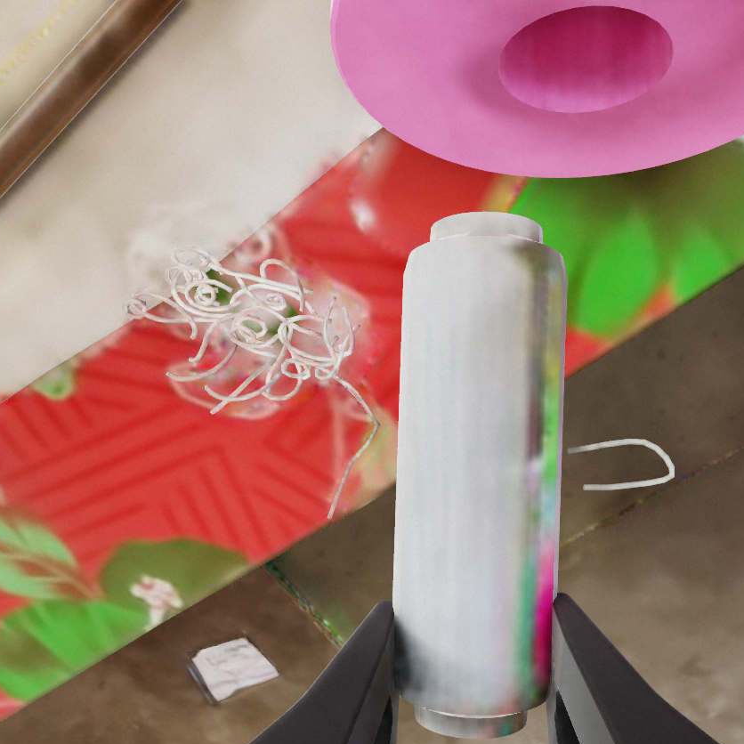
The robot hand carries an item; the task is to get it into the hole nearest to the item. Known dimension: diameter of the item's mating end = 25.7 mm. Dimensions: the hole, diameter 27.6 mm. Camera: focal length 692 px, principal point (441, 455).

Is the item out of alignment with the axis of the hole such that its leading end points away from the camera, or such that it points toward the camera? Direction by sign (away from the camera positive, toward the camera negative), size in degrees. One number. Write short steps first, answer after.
If it were straight, the item would be seen about 69° from end-on
It's seen about 72° from end-on
Its tail end leans 72 - 69 = 3° away from the camera, so its leading end points toward the camera
=> -3
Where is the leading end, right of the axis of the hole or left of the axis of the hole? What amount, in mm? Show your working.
Leading end at (486, 231), hole at (583, 65)
Gap along the axis ≈ 28.2 mm
Pushed straight in, it lands at (491, 59)
Its miss has a component of 92.6 px left
Scale that way ≈ 6.27 px/mm
Offset = 92.6 / 6.27 = 14.8 mm
=> left, 14.8 mm
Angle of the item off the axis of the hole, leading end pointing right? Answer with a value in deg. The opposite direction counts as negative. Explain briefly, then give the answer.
Leading end at (486, 231)
50 mm back along its center line: (476, 547)
If it were straight, that would be at (477, 549)
The difference has a component of 2.6 px left
At about 6.4 px/mm, that's 2.6 / 6.4 = 0.4 mm
Its tail end leans asin(0.4 / 50) = 0° that way
=> 0
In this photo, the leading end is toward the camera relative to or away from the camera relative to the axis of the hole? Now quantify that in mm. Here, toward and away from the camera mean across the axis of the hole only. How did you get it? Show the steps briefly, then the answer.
Leading end at (486, 231), hole at (583, 65)
Gap along the axis ≈ 28.2 mm
Pushed straight in, it lands at (491, 59)
Its miss has a component of 11.0 px toward the camera
Scale that way ≈ 3.85 px/mm
Offset = 11.0 / 3.85 = 2.9 mm
=> toward, 2.9 mm
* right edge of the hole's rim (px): (671, 61)
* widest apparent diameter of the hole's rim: 176 px
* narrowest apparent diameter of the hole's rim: 105 px
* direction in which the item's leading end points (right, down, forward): [0.03, -1.00, 0.01]
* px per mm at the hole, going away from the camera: 3.8
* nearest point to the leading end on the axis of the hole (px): (580, 236)
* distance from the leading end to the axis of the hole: 15.1 mm
